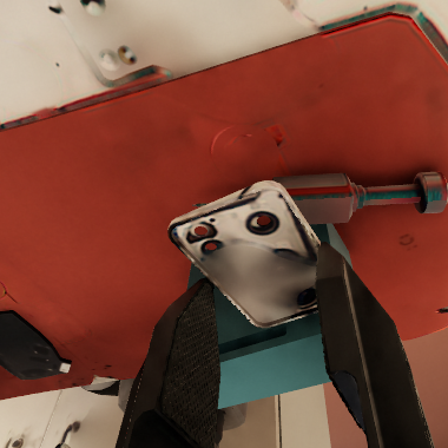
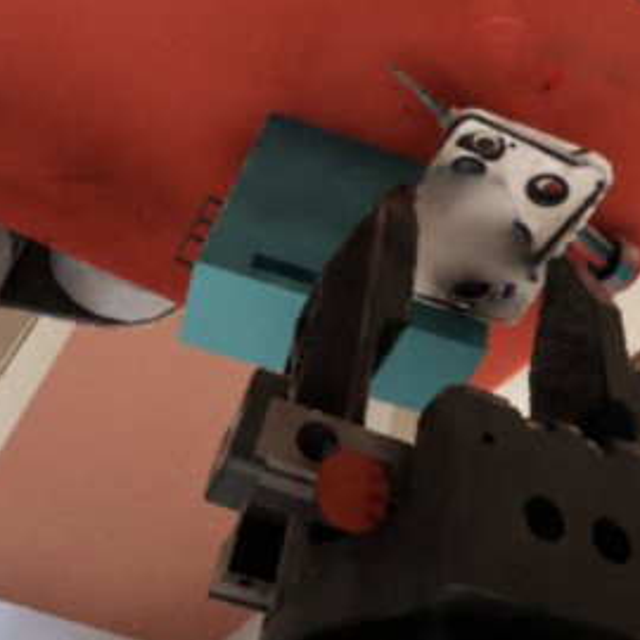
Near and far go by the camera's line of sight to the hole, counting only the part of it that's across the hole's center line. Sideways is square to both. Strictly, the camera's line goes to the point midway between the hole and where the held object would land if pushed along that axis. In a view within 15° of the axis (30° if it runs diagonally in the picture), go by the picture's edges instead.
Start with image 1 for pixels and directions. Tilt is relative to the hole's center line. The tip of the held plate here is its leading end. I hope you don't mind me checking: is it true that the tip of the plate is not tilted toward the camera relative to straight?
Yes
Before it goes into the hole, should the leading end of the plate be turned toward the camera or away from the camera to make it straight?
toward
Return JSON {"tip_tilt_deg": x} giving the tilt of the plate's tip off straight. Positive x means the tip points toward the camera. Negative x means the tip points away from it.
{"tip_tilt_deg": -2}
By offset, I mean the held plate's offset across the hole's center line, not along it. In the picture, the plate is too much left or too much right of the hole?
Too much right
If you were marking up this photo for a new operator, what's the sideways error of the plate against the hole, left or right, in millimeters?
Right, 26.5 mm
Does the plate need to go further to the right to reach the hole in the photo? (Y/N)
N
